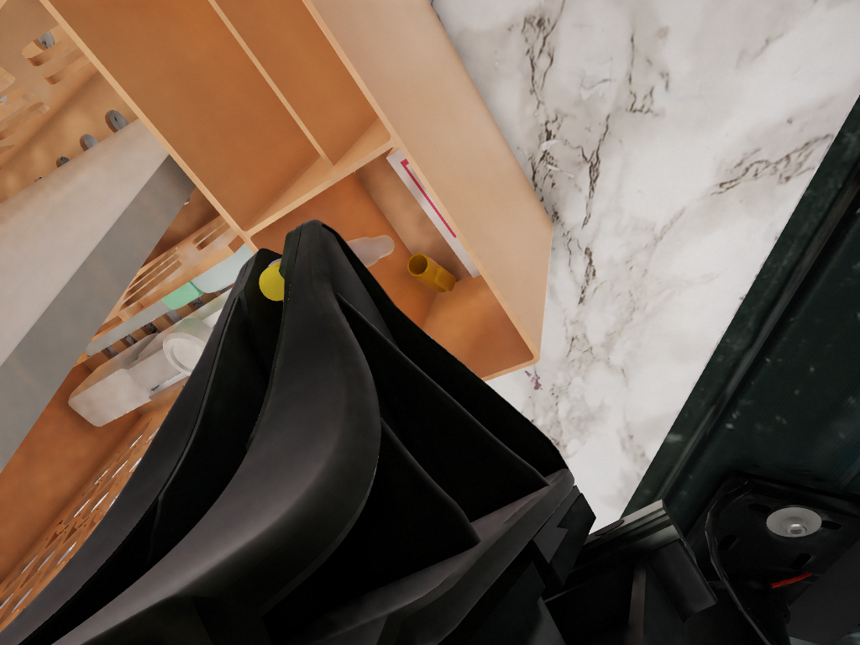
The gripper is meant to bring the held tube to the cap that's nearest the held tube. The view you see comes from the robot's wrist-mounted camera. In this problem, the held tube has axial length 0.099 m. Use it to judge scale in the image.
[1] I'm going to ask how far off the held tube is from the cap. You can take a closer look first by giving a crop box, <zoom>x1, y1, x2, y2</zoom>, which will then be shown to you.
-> <zoom>320, 190, 450, 320</zoom>
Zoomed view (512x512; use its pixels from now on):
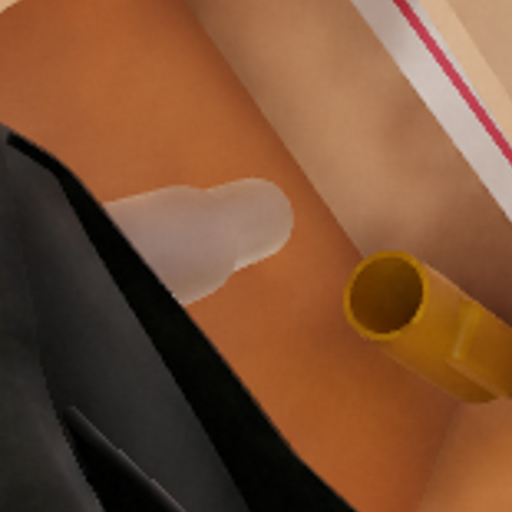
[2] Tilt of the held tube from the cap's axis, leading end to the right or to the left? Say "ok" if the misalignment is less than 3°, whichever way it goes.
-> Left
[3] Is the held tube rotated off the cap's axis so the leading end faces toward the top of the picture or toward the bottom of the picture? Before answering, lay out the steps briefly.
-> Leading end at (254, 218)
30 mm back along its center line: (170, 247)
If it were straight, that would be at (95, 108)
The difference has a component of 135.9 px toward the bottom of the picture
At about 11.57 px/mm, that's 135.9 / 11.57 = 11.7 mm
Its back end leans asin(11.7 / 30) = 23° that way, so its leading end points toward the top of the picture
Final answer: Up
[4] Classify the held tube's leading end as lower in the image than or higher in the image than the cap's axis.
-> Higher
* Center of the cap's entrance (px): (386, 295)
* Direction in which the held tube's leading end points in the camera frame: [0.15, -0.21, 0.97]
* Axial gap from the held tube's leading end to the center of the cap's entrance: 25.1 mm
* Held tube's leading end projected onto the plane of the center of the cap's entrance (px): (358, 290)
